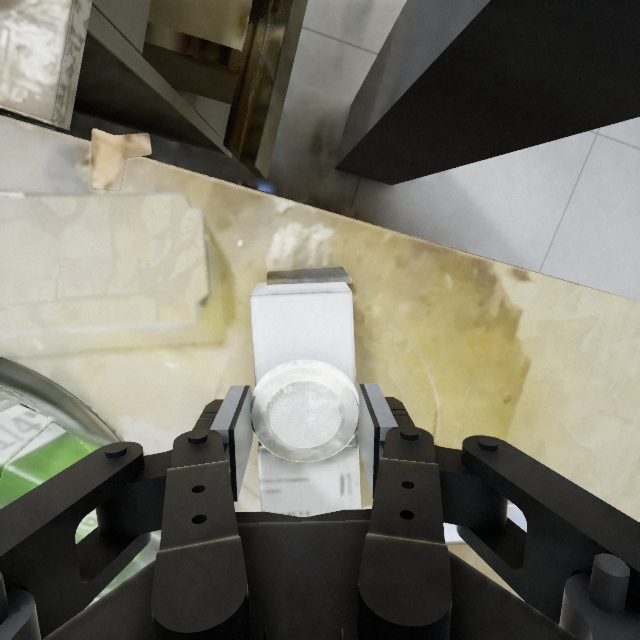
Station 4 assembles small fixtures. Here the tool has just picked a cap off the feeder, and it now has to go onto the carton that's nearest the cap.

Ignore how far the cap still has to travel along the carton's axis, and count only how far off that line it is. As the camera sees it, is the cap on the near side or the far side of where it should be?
the far side
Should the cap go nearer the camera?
Yes
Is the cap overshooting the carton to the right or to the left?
left
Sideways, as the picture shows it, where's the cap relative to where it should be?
Too far left
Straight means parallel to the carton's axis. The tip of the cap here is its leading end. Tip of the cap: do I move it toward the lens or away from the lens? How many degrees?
Away from the lens, 5°
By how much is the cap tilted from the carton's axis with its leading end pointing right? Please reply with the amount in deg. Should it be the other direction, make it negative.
2
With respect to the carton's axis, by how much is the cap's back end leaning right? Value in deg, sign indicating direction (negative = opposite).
-2
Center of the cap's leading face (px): (305, 408)
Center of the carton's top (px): (306, 375)
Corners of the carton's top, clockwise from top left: (247, 294), (356, 290), (358, 446), (258, 452)
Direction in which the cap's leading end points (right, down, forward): [-0.03, -0.31, 0.95]
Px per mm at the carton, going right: 2.7
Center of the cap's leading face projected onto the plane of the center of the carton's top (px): (304, 400)
